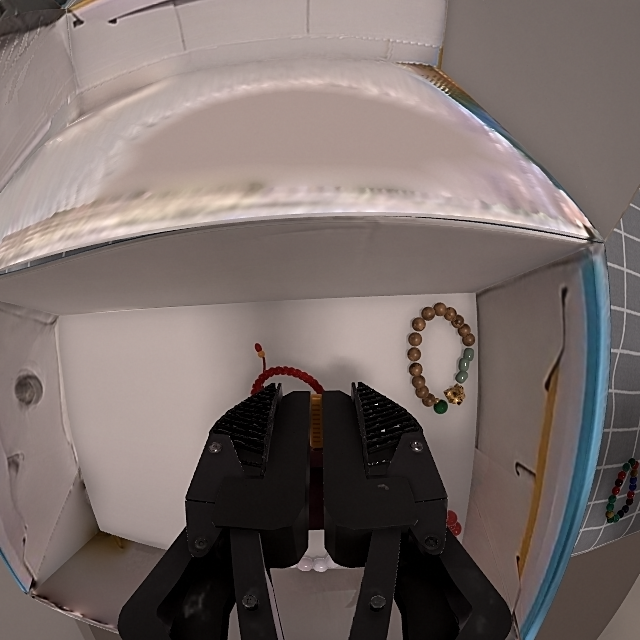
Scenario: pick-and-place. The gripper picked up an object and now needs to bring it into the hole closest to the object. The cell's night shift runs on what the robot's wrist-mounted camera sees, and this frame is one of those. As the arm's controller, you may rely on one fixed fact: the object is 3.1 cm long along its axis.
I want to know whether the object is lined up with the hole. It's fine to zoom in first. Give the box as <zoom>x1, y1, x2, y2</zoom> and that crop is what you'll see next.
<zoom>260, 380, 360, 480</zoom>
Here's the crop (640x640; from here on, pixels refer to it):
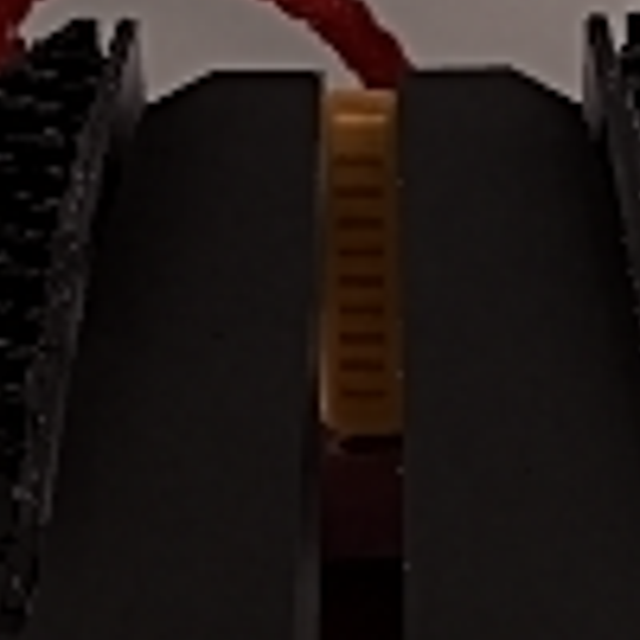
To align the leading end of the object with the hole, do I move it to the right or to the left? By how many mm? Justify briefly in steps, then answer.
Leading end at (366, 429), hole at (387, 442)
Gap along the axis ≈ 0.6 mm
Pushed straight in, it lands at (367, 436)
Its miss has a component of 19.5 px to the left
Scale that way ≈ 12.25 px/mm
Offset = 19.5 / 12.25 = 1.6 mm
Answer: 1.6 mm right
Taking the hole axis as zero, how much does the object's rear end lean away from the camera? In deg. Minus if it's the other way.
-12
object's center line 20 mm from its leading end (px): (361, 214)
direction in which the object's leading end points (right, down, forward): [0.02, 0.99, 0.15]
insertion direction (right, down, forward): [0.10, 0.99, -0.06]
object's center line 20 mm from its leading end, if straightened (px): (341, 198)
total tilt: 13°
